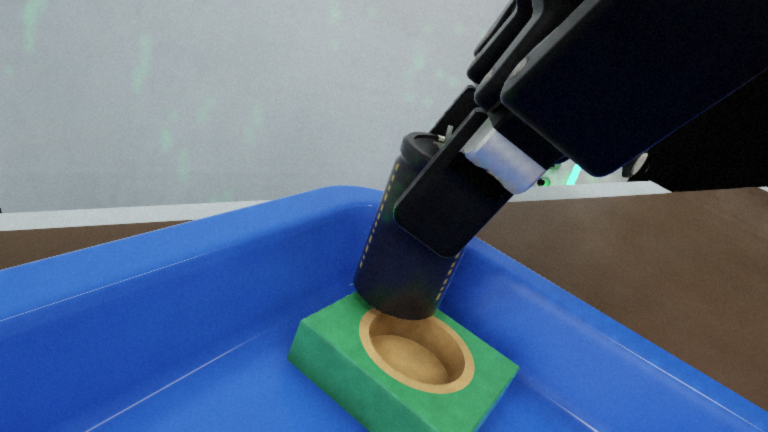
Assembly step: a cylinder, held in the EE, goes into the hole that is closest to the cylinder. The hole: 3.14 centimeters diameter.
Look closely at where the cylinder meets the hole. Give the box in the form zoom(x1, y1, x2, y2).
zoom(260, 192, 500, 432)
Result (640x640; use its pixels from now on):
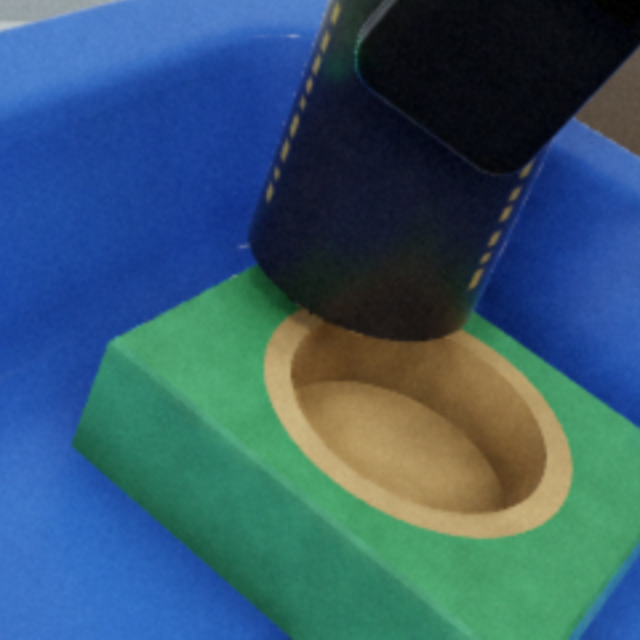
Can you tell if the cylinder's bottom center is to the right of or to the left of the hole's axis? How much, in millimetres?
13.6 mm left
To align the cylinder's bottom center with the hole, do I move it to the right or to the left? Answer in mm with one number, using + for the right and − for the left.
13.6
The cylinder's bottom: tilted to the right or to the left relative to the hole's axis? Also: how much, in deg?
2 degrees right
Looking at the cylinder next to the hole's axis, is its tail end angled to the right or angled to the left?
left
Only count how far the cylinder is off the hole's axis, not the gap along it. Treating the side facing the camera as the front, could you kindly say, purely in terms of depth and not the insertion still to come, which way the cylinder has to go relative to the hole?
Toward the front
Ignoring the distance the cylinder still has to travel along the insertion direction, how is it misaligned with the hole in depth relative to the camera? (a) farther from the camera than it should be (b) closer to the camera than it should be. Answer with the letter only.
a
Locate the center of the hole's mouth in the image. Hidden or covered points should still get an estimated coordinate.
(419, 407)
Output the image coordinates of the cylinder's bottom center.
(360, 266)
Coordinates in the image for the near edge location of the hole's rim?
(386, 490)
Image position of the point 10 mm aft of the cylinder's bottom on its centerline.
(386, 202)
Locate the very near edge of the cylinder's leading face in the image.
(325, 328)
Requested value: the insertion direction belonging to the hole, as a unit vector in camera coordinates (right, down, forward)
[-0.34, 0.84, 0.41]
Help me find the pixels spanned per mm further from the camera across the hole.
5.2
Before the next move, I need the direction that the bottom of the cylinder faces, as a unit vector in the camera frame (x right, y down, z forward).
[-0.32, 0.85, 0.42]
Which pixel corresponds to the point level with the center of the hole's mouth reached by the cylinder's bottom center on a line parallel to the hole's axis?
(351, 285)
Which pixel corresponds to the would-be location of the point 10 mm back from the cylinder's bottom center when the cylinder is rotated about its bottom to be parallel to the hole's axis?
(388, 203)
